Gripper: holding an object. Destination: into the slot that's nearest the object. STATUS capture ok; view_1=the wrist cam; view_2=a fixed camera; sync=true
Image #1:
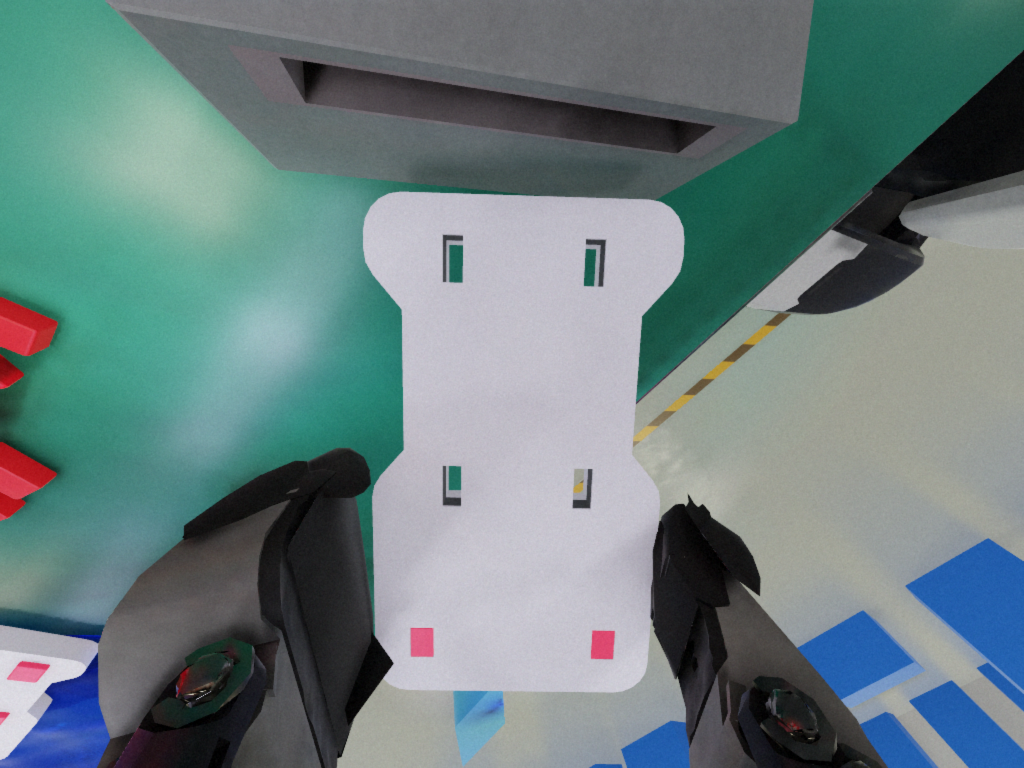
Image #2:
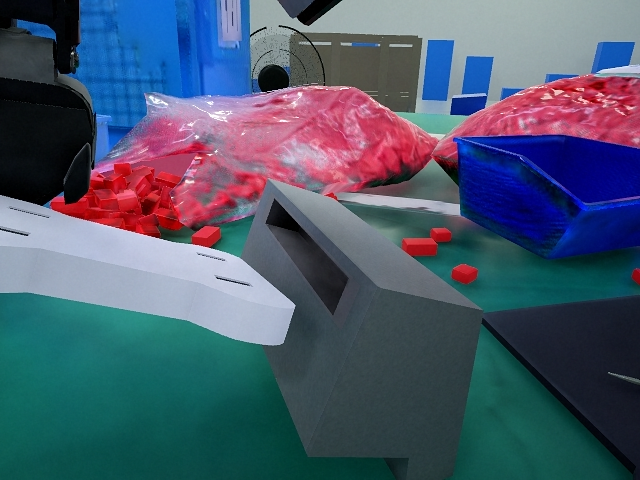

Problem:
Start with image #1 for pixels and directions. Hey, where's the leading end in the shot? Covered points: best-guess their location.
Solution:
[524, 203]
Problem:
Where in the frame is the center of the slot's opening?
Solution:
[518, 115]
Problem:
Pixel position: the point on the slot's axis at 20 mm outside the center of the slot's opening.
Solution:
[516, 232]
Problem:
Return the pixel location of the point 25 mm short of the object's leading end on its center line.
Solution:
[521, 312]
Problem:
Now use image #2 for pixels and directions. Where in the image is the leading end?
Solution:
[258, 291]
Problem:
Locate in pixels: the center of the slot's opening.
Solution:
[297, 244]
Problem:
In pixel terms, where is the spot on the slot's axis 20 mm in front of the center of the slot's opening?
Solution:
[240, 230]
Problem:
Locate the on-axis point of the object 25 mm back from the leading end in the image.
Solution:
[180, 274]
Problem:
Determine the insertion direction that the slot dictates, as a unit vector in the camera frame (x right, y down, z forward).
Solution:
[0.87, 0.22, 0.44]
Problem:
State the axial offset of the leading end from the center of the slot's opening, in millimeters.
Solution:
9
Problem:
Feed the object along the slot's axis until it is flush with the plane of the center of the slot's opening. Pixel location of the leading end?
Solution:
[285, 296]
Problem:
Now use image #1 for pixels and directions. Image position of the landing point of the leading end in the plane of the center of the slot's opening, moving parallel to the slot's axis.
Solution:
[525, 159]
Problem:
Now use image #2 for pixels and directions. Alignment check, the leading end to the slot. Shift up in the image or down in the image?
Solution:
up
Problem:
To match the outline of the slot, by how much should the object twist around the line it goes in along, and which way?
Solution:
Clockwise, 12°.
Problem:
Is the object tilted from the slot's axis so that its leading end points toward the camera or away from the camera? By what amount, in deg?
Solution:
0°
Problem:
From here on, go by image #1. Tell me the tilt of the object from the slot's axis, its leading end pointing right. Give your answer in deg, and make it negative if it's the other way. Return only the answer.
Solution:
0
